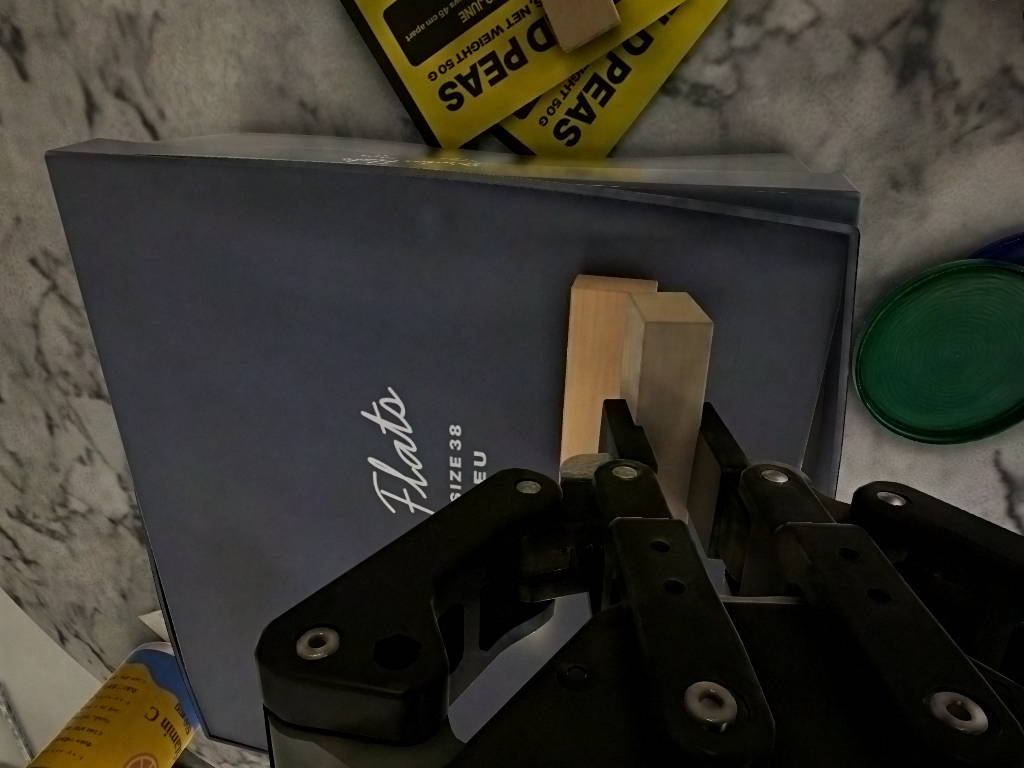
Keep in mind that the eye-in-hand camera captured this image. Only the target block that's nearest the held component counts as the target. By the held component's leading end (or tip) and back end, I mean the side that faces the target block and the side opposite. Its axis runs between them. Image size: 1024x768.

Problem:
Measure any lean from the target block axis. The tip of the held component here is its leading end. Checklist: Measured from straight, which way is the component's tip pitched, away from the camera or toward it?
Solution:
The tip is pitched 3.4° away from the camera.
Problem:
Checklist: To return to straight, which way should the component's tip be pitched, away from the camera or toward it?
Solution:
The tip should be pitched 3.4° toward the camera.
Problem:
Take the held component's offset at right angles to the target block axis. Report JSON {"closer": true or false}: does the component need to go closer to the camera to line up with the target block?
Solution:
{"closer": false}
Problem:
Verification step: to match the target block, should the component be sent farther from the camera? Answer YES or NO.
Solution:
YES
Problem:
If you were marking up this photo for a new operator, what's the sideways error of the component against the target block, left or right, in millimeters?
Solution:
Right, 12.9 mm
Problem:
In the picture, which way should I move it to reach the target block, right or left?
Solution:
left
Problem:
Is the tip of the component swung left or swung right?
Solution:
It's swung left.
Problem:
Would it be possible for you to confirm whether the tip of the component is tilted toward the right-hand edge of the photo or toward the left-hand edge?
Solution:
It is tilted toward the left-hand edge.
